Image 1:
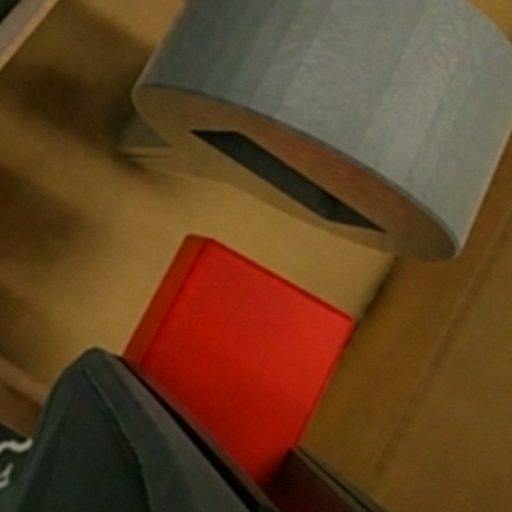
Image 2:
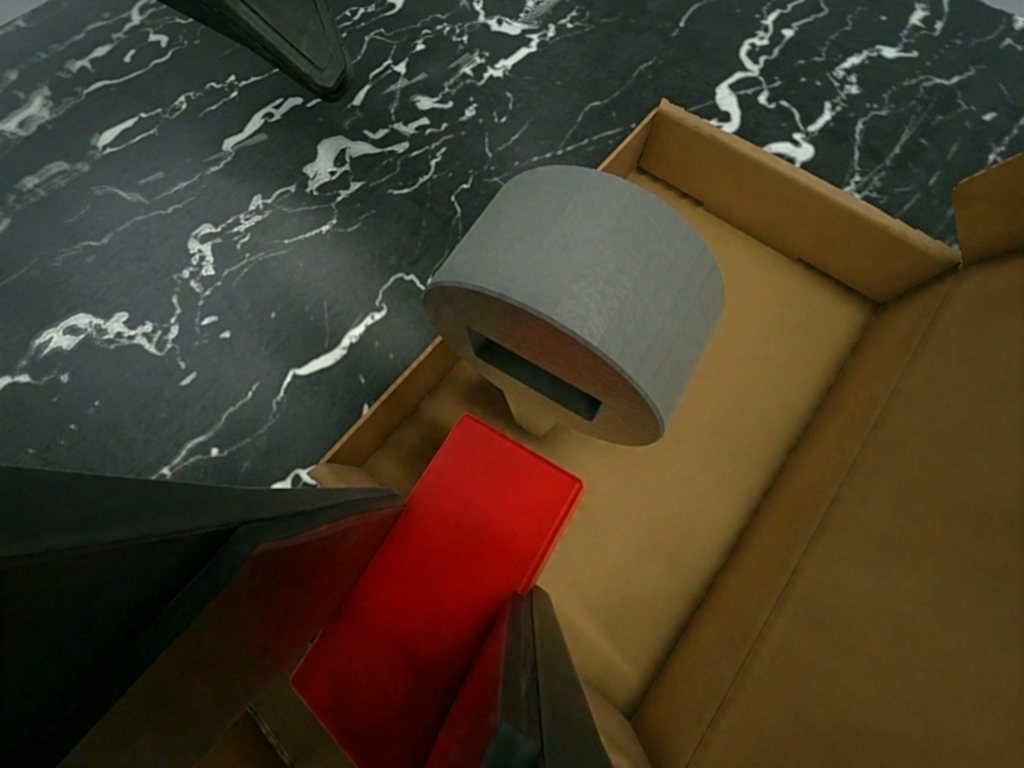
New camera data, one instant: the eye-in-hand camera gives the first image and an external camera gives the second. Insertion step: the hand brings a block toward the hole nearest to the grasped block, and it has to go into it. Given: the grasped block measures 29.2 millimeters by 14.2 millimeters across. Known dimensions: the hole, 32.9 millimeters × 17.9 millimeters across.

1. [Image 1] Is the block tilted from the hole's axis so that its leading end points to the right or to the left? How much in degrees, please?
1° right
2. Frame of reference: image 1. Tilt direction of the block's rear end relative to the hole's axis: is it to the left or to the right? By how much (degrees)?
1° left
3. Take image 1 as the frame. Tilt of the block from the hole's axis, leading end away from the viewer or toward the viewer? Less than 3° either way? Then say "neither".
neither
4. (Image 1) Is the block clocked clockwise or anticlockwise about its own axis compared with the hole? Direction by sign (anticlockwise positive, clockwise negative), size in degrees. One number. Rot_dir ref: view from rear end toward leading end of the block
12
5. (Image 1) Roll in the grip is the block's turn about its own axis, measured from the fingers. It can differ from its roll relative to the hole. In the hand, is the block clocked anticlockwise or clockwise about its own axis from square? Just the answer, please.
Anticlockwise
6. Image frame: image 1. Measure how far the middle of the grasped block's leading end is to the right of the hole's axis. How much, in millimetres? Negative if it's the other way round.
4
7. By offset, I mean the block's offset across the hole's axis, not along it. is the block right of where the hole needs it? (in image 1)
yes
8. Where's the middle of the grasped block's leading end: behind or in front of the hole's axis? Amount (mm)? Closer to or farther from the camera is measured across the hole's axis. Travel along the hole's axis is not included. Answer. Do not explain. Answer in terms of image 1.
6 mm behind
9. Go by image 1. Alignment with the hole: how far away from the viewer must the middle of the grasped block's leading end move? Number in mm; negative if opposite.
-6
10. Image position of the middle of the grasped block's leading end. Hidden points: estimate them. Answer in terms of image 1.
(270, 273)
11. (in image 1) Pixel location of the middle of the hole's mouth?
(287, 181)
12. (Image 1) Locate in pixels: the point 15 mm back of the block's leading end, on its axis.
(229, 357)
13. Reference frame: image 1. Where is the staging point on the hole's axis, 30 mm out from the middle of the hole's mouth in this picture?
(203, 352)
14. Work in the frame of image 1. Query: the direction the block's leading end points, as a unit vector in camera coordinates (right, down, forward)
[0.46, -0.86, 0.23]
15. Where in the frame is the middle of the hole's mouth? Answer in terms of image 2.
(532, 377)
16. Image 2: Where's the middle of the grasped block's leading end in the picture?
(526, 449)
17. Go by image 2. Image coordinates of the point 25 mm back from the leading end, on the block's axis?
(462, 556)
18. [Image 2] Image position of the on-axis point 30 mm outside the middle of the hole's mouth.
(456, 498)
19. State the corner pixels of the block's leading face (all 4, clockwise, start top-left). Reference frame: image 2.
(463, 409), (585, 481), (587, 489), (482, 426)
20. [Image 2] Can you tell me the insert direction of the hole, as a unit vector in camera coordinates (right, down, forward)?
[0.52, -0.82, 0.24]
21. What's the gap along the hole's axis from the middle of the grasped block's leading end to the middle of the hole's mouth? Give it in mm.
14 mm
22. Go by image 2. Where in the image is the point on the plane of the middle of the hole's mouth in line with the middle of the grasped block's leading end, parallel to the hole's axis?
(558, 396)
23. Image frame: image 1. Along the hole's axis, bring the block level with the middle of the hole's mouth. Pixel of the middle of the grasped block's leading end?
(306, 199)
